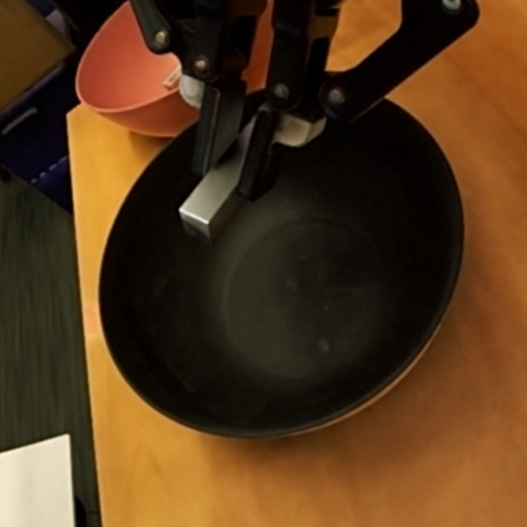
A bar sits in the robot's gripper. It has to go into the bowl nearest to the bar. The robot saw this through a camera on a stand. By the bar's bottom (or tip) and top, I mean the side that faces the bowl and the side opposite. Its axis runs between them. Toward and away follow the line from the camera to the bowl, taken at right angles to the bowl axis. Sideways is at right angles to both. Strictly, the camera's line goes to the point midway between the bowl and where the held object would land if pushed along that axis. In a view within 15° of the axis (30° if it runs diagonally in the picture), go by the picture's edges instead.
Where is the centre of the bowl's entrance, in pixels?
(255, 229)
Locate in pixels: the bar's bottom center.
(238, 188)
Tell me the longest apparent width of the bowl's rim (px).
384 px
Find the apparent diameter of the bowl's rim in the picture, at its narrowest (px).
318 px
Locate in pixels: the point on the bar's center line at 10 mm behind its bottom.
(236, 172)
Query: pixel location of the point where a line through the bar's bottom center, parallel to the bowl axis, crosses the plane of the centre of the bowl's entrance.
(252, 205)
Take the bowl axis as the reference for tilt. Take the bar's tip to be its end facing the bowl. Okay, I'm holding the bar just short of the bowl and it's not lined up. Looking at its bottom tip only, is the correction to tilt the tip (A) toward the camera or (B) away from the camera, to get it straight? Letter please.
A
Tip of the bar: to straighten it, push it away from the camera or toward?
Toward
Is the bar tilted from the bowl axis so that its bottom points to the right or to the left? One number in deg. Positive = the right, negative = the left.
-19
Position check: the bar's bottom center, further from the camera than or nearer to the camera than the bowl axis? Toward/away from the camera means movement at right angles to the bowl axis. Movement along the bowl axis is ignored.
further
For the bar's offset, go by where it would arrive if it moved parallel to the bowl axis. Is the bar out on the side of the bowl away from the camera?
Yes
